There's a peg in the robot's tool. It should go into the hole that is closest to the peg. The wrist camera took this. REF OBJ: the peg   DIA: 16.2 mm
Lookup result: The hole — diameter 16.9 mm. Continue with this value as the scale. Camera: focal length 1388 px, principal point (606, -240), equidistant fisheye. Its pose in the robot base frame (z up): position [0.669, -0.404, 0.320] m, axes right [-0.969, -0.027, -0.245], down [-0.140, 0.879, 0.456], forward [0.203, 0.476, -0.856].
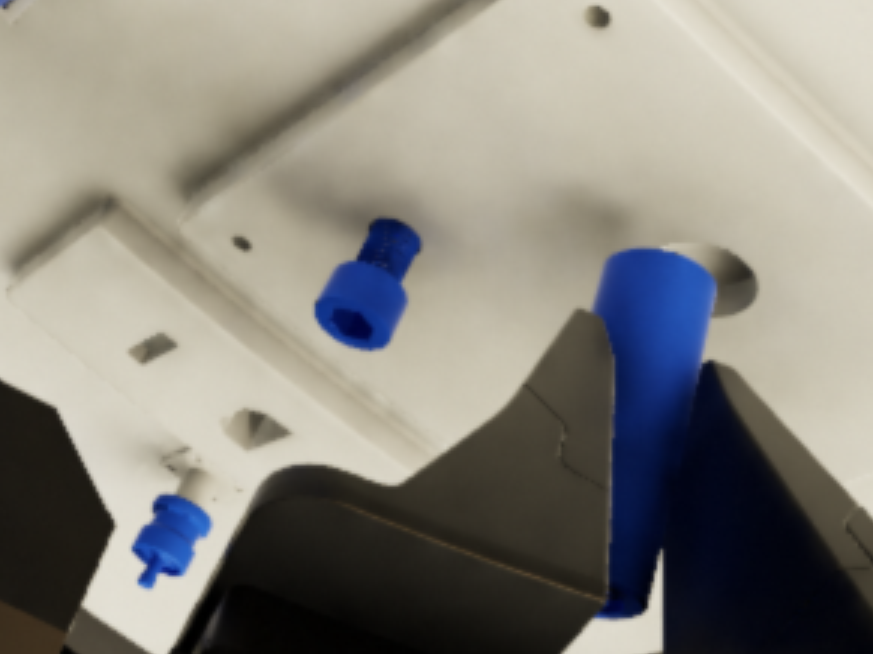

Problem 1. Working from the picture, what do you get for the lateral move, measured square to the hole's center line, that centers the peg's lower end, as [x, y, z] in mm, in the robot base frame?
[-4.5, 12.7, 0.0]
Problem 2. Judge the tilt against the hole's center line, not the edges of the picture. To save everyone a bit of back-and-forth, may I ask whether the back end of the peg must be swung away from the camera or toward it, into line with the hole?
Toward
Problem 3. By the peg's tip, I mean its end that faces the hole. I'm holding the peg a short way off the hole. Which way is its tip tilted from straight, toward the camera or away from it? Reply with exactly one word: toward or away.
toward
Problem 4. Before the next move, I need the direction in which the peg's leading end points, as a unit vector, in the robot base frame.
[0.03, -0.15, -0.99]
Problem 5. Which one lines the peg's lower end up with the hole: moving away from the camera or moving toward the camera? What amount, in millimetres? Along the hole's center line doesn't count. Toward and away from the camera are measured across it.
Away, 12 mm
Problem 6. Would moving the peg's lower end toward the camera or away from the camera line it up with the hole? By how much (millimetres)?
Away, 12 mm
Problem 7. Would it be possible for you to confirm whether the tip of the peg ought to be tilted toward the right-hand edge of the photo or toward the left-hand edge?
It ought to be tilted toward the right-hand edge.
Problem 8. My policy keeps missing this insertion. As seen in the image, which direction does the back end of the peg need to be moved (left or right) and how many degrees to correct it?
Left, 3 degrees
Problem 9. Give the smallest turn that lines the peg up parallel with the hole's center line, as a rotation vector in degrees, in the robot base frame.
[8, 2, 0]
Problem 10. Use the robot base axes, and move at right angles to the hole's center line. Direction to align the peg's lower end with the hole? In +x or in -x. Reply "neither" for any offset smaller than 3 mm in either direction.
-x
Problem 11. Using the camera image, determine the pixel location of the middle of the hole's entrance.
(700, 281)
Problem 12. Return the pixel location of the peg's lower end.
(659, 278)
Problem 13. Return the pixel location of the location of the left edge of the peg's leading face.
(602, 264)
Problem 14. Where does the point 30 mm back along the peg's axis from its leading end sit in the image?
(613, 467)
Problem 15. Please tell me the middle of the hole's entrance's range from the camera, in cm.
21.4 cm
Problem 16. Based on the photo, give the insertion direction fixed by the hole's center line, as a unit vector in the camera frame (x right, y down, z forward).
[0.25, -0.46, 0.86]
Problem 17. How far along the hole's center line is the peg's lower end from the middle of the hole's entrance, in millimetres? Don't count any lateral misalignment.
12 mm
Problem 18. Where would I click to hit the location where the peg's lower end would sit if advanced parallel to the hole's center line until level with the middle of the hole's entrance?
(676, 220)
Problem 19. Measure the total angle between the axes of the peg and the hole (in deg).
9 degrees
